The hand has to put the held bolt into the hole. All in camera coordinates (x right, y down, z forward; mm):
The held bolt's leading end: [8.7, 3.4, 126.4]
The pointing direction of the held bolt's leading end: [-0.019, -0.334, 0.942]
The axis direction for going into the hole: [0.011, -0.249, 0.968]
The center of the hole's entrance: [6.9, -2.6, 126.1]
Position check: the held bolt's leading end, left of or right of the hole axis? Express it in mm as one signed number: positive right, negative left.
+1.8
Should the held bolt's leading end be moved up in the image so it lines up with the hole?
Yes
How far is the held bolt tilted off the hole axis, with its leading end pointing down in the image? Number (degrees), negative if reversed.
-5
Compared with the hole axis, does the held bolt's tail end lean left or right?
Right
